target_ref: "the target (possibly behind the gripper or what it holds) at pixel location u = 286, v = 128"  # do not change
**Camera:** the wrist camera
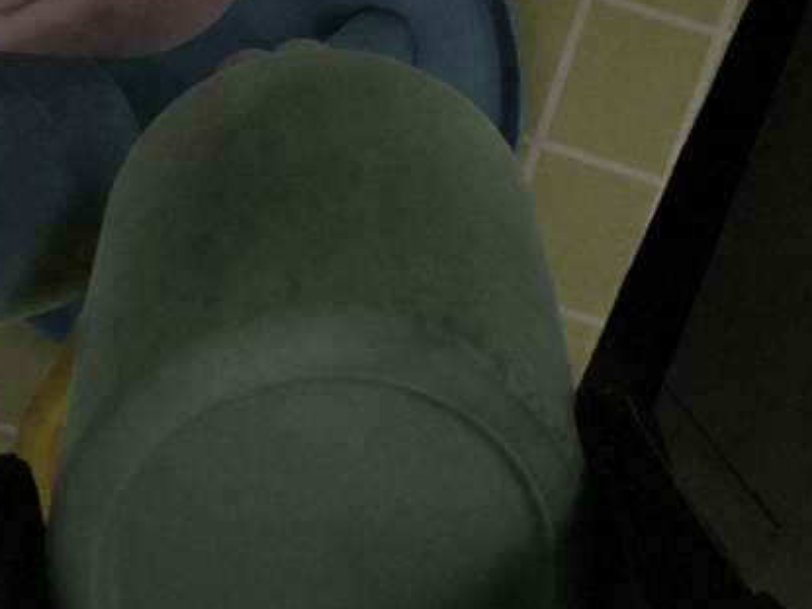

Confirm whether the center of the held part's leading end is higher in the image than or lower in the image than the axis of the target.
lower
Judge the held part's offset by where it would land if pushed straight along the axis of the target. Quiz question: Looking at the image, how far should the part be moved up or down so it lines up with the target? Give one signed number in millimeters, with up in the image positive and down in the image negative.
+21.6 mm
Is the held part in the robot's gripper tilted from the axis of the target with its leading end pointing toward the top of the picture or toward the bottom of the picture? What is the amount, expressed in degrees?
7 deg up
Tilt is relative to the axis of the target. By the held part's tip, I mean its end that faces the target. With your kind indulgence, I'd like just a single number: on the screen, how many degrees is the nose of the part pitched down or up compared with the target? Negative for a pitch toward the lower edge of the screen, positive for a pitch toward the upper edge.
+7°
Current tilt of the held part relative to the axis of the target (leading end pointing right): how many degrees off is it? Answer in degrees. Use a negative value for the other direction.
-8
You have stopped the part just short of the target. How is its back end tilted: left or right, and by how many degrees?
Right, 8°
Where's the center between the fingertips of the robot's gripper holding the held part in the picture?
(322, 467)
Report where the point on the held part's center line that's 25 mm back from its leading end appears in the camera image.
(323, 328)
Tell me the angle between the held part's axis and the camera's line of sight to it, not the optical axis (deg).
23
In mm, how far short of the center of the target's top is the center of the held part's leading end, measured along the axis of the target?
Unclear when looking along the axis: roughly 5 to 26 mm. A side view would help.
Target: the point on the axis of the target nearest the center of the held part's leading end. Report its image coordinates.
(274, 139)
